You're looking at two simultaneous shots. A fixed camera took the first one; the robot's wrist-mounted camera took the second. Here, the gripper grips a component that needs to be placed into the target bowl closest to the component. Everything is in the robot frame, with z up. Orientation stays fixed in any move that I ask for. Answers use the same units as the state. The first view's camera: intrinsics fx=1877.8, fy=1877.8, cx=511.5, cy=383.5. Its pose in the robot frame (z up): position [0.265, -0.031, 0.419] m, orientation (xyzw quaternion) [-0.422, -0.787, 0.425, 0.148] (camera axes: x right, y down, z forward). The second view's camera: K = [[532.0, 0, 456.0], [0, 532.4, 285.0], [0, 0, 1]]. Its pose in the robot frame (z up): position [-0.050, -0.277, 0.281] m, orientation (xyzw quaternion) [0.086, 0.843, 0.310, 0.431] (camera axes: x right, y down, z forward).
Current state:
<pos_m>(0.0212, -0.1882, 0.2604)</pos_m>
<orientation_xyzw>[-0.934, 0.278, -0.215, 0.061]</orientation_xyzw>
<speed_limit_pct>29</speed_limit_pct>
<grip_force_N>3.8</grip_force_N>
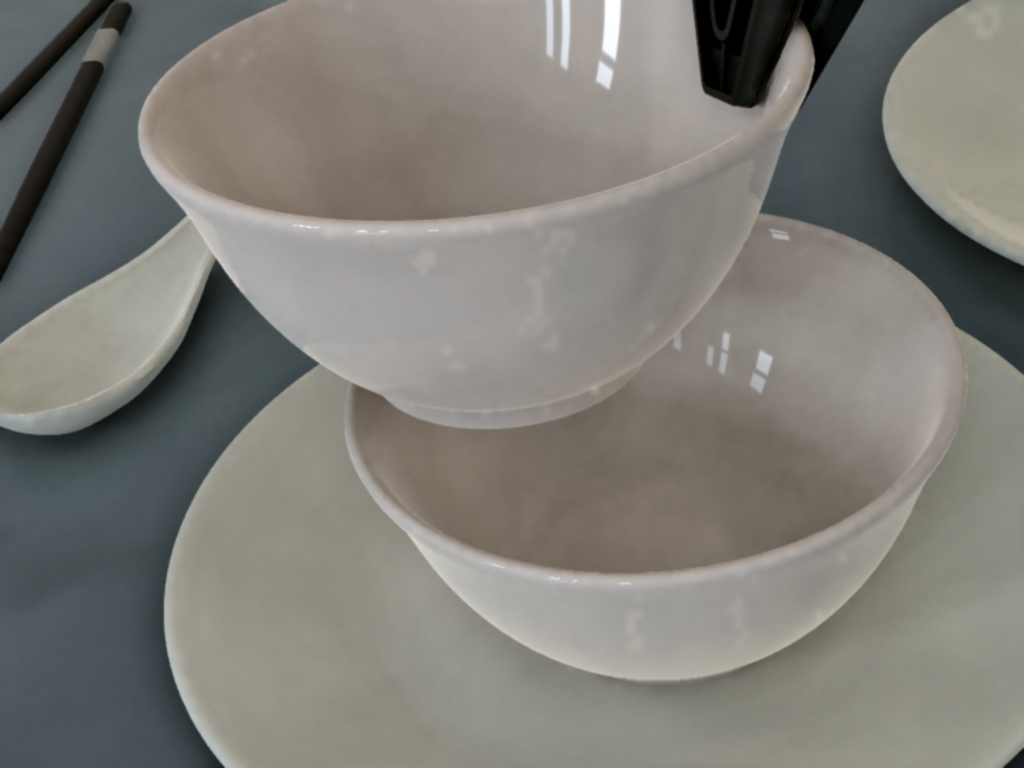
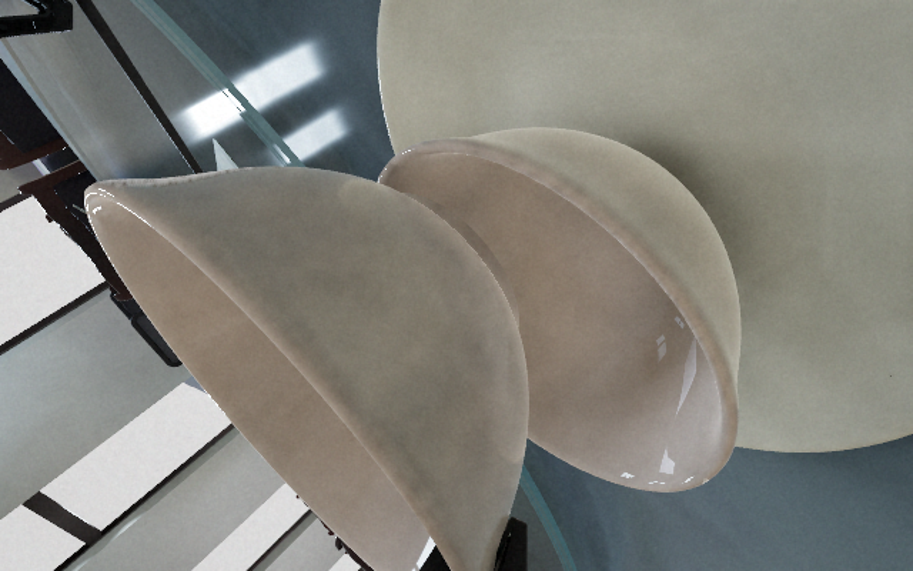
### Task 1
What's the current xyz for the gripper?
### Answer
(0.0212, -0.1882, 0.2604)
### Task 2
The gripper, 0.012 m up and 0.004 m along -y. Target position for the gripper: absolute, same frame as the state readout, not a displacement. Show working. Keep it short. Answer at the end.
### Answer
Now at (0.0212, -0.1882, 0.2604)
Move by (0.0000, -0.0040, 0.0120)
x: 0.0212 + 0.0000 = 0.0212
y: -0.1882 - 0.0040 = -0.1922
z: 0.2604 + 0.0120 = 0.2724
=> (0.0212, -0.1922, 0.2724)
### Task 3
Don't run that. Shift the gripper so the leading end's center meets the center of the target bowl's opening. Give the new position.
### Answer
(0.0083, -0.1671, 0.2550)
